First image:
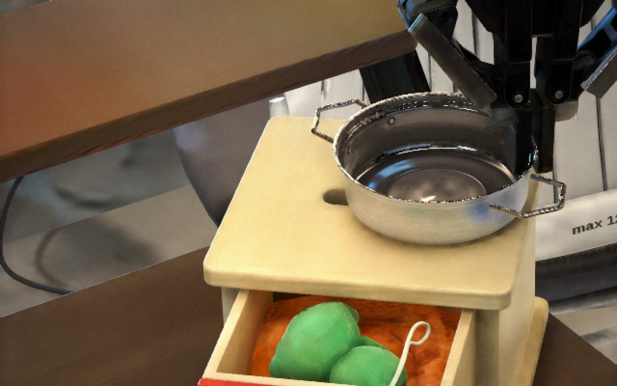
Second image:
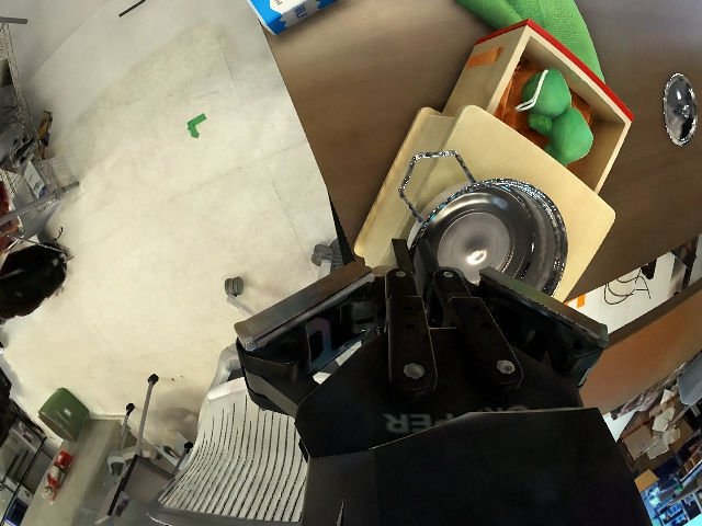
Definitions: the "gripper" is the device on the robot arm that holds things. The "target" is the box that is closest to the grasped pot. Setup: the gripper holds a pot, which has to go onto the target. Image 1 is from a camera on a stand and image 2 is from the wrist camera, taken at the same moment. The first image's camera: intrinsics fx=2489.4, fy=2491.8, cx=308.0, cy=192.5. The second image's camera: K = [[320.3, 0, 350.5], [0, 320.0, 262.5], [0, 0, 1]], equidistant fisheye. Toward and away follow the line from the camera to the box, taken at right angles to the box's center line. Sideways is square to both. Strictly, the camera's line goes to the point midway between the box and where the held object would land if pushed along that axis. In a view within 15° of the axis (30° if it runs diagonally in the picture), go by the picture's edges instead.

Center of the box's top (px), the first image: (382, 197)
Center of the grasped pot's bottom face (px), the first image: (436, 197)
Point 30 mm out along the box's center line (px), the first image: (381, 145)
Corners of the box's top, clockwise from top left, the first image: (270, 113), (551, 134), (509, 293), (199, 267)
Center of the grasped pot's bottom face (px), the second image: (474, 250)
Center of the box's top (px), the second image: (504, 263)
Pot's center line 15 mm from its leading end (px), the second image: (483, 259)
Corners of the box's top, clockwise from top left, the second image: (468, 100), (618, 214), (513, 365), (355, 316)
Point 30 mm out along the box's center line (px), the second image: (524, 286)
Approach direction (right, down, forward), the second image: [-0.01, -0.46, 0.89]
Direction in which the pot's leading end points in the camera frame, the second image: [-0.02, -0.42, 0.91]
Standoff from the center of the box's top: 2.7 mm
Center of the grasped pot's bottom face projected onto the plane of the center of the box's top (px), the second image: (473, 248)
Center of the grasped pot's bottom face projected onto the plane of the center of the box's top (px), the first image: (436, 201)

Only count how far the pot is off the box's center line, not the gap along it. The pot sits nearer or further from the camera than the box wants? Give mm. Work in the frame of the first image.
Nearer, 4.8 mm.

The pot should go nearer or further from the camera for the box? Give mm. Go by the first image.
Further, 4.8 mm.

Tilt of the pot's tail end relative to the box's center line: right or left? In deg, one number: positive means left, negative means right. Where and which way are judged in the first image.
0

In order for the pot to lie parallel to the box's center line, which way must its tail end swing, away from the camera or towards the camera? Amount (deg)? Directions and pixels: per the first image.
Away, 3°

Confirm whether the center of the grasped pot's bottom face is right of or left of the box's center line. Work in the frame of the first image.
Right

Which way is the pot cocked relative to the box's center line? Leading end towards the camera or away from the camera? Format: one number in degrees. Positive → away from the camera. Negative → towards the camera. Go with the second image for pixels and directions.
1
